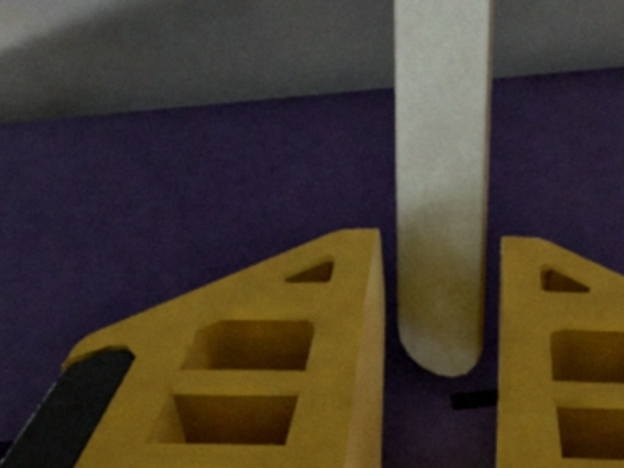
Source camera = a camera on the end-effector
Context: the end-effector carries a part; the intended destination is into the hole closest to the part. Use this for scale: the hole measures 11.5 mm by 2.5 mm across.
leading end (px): [439, 371]
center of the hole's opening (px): [499, 397]
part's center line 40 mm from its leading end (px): [442, 59]
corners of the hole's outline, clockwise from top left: [449, 394], [545, 383], [550, 400], [453, 410]
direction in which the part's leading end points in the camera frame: [0.02, 0.86, 0.51]
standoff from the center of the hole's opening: 3.9 mm
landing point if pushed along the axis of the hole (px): [439, 393]
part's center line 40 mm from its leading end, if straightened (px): [436, 88]
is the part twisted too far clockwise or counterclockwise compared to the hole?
clockwise
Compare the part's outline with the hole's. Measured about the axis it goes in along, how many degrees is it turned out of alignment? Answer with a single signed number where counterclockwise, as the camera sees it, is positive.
-34 degrees
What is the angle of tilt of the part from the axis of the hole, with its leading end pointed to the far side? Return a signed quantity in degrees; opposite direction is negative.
-8
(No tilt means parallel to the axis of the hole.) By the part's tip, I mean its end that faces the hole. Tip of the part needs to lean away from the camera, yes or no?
Yes
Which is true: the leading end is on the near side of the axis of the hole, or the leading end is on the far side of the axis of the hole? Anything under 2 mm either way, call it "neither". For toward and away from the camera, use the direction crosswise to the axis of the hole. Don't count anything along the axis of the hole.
neither
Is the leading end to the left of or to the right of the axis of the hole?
left
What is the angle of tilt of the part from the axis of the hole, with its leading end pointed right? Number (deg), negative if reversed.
-1
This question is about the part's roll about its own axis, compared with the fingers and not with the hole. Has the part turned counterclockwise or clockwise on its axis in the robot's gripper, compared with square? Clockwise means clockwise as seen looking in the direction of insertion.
clockwise
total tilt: 8°
